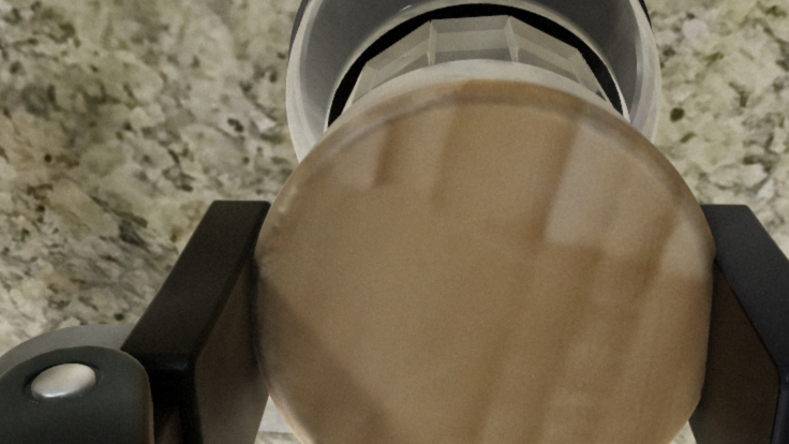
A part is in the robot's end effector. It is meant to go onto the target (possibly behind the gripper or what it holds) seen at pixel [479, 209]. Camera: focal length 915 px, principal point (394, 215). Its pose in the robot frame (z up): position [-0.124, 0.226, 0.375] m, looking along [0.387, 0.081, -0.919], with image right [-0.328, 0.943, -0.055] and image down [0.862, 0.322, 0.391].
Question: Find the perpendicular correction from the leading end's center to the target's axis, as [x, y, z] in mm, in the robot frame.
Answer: [-3.8, -1.0, 0.0]

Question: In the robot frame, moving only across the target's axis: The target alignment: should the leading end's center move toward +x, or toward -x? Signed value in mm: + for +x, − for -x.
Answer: -3.8

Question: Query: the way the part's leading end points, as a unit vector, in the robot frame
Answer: [0.12, 0.06, -0.99]

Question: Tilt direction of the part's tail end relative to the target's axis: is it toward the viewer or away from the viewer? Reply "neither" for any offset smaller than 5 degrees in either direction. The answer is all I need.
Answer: toward

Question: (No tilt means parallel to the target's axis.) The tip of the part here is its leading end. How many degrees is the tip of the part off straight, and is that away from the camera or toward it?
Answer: 8°, away from the camera

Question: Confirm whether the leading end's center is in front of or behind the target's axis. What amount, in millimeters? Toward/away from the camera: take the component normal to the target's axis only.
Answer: 3.9 mm behind

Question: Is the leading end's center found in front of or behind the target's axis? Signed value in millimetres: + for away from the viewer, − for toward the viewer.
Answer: 3.9

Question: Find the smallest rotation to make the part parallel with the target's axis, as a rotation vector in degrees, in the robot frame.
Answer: [-3, 7, 0]

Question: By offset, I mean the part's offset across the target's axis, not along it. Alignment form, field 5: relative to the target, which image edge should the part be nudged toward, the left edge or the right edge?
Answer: Right edge

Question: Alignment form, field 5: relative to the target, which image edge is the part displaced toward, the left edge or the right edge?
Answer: Left edge
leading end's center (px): (477, 255)
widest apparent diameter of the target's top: 327 px
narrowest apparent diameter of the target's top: 298 px
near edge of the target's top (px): (467, 46)
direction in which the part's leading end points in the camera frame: [0.07, -0.26, 0.96]
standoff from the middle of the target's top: 5.7 mm
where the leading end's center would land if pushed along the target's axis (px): (476, 236)
